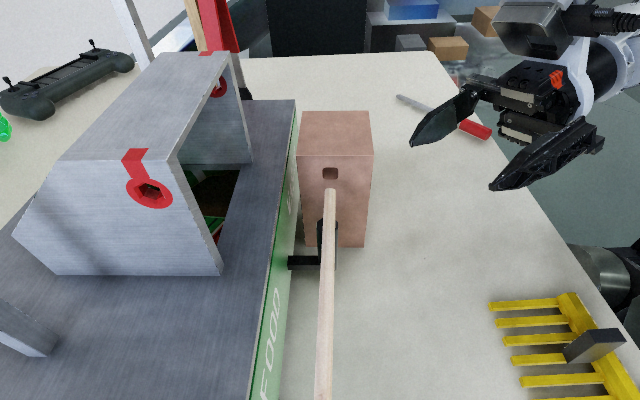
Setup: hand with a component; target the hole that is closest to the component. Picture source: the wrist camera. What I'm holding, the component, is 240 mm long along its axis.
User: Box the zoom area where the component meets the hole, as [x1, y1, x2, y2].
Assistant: [280, 140, 380, 240]
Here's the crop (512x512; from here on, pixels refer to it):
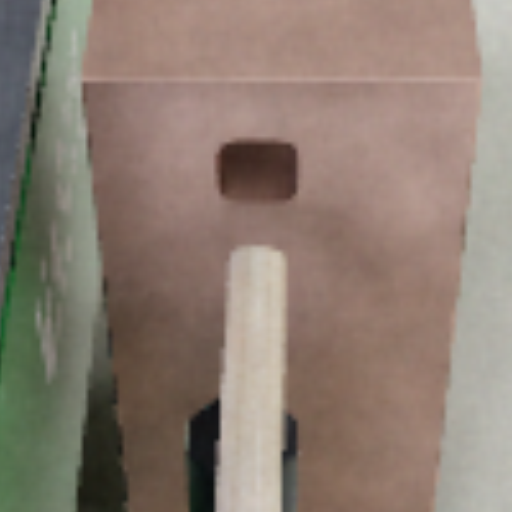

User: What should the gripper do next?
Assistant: Swing the component's tail end 6° farther from the camera, pivoting on its leading end. Shift the component 1.7 mm farther from the camera. Then guide it straight in.
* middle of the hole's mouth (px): x=257, y=172
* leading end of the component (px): x=257, y=267
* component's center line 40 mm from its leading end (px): x=250, y=472
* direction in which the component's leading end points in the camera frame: [0.05, -0.64, 0.77]
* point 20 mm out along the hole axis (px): x=255, y=264
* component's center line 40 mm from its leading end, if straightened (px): x=251, y=493
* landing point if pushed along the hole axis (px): x=260, y=163
